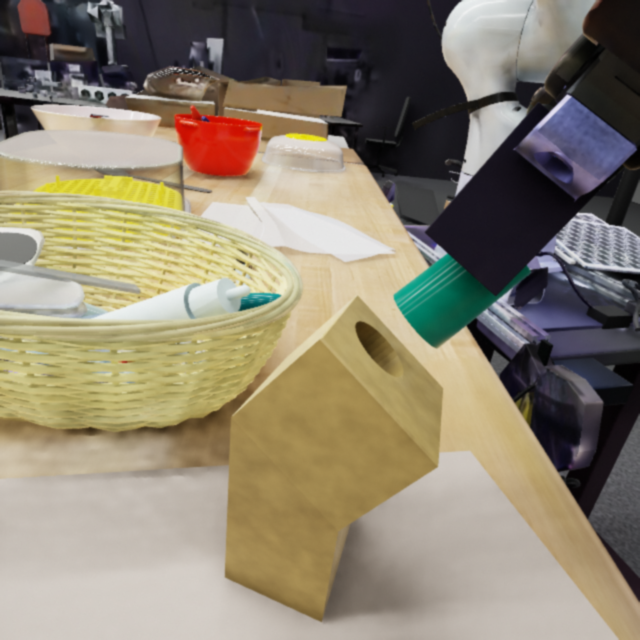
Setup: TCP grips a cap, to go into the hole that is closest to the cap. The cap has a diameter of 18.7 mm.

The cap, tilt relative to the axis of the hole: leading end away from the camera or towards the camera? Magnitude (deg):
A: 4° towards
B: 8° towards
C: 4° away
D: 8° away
A

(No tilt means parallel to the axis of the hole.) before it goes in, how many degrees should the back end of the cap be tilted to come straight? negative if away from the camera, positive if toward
+4°

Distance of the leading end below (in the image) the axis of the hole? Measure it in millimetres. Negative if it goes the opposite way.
0.4

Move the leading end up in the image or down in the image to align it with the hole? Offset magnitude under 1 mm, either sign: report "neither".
neither

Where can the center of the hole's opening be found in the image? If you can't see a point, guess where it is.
(379, 348)

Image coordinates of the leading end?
(415, 321)

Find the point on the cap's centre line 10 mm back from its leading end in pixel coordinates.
(445, 297)

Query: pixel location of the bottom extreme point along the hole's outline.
(402, 375)

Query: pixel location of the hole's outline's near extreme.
(370, 356)

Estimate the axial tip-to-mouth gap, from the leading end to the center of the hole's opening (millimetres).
13.0

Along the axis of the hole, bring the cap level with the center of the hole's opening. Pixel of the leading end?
(380, 349)
